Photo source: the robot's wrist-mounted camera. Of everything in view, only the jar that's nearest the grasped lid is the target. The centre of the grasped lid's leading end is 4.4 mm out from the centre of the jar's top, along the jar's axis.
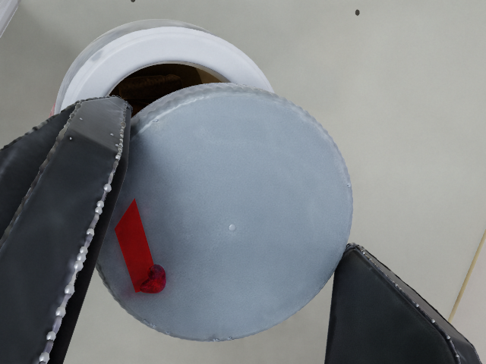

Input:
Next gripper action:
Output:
Move the grasped lid 7.6 mm left and 12.8 mm toward the top of the picture. Then push it straight on.

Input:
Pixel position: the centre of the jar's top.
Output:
[178, 146]

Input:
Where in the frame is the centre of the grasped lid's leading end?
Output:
[221, 210]

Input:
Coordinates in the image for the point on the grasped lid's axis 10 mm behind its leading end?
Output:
[233, 228]

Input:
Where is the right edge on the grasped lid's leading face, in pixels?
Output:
[336, 200]

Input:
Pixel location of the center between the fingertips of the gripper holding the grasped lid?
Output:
[237, 196]

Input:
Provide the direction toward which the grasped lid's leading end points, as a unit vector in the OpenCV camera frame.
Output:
[-0.26, -0.27, 0.93]

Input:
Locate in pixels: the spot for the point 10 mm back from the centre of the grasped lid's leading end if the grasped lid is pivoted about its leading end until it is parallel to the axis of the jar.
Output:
[233, 228]

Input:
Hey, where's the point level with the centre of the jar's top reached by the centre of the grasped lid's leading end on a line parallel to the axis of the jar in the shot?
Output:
[216, 204]
